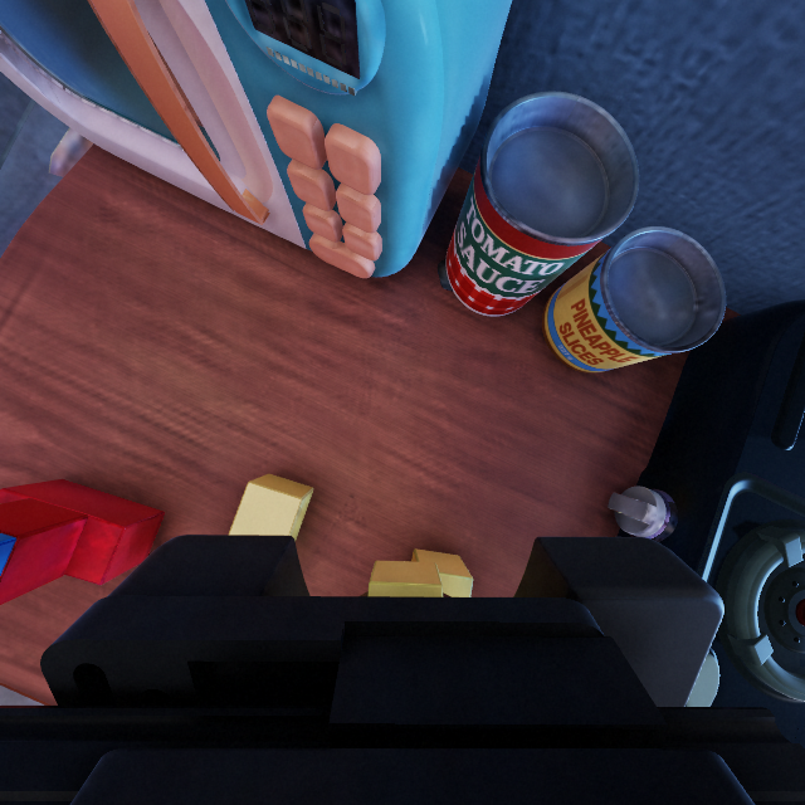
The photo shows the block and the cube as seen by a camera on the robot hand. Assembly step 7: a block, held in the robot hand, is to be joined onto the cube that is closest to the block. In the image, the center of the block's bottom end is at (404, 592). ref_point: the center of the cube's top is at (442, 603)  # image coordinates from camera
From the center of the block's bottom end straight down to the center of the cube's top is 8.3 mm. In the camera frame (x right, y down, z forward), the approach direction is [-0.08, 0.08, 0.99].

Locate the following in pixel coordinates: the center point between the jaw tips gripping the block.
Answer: (401, 600)
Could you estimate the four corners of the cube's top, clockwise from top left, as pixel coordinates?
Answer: (419, 569), (474, 577), (465, 638), (409, 630)
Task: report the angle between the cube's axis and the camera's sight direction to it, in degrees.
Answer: 30 deg
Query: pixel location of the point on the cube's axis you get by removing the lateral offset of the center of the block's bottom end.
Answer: (445, 613)
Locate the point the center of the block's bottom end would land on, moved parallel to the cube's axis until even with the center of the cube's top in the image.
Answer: (403, 584)
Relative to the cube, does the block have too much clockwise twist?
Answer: No.
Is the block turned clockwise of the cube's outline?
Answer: No.
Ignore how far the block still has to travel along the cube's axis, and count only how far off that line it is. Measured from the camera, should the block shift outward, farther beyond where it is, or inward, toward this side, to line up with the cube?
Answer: Outward
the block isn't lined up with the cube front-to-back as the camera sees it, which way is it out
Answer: forward, toward the camera
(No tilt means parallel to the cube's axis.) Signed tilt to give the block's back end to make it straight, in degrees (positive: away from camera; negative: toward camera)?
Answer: +7°
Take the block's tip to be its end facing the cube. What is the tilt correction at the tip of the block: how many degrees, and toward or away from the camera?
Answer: 7° toward the camera
